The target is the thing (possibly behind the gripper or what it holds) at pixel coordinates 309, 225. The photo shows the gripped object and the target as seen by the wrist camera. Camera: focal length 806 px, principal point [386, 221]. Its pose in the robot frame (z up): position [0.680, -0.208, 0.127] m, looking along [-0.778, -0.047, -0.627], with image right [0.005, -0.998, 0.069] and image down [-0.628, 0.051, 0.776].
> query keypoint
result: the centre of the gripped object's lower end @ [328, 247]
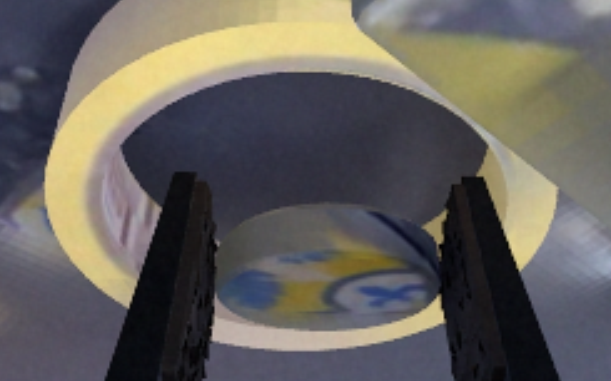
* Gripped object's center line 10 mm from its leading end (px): [329, 293]
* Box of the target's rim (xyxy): [102, 72, 507, 329]
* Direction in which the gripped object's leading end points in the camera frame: [-0.04, -0.90, 0.43]
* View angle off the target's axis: 51°
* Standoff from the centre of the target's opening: 4.9 mm
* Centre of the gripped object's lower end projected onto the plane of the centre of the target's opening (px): [328, 228]
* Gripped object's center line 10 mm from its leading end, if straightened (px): [329, 288]
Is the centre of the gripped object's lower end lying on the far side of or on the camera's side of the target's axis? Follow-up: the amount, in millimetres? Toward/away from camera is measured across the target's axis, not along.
Far side, 1.2 mm
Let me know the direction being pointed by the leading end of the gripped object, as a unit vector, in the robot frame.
[0.24, -0.03, -0.97]
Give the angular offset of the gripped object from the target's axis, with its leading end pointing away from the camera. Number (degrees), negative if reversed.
-14
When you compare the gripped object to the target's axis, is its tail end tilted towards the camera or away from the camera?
Away
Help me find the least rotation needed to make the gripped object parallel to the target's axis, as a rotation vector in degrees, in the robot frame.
[2, 14, 0]
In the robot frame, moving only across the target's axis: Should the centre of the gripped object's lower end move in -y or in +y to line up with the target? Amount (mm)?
+y, 3.8 mm
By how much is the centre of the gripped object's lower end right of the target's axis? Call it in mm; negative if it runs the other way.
+3.8
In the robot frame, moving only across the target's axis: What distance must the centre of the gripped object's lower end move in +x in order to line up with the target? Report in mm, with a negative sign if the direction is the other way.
+1.4
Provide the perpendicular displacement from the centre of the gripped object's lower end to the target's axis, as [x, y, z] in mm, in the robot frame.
[1.4, 3.8, 0.0]
